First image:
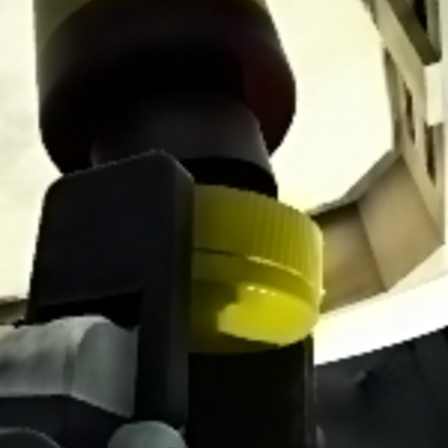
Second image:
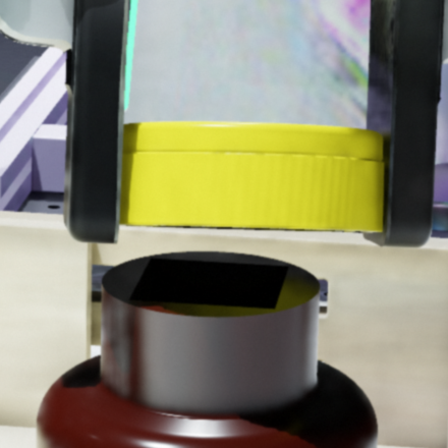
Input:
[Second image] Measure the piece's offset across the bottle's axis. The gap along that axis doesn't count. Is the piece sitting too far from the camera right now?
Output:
No
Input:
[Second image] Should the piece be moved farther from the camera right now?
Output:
Yes
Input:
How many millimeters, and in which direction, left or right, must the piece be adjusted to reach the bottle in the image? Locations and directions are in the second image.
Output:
4.9 mm, left
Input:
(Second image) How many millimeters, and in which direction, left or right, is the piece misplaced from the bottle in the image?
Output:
4.9 mm, right
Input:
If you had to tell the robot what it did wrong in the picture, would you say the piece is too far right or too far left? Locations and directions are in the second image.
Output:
I'd say it's too far right.
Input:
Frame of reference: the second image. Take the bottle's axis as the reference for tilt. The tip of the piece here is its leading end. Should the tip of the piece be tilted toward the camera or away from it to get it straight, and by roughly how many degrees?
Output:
Away from the camera, 17°
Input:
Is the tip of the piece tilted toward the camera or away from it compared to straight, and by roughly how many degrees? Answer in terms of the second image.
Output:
Toward the camera, 17°
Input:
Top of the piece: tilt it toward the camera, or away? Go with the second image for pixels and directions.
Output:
Toward
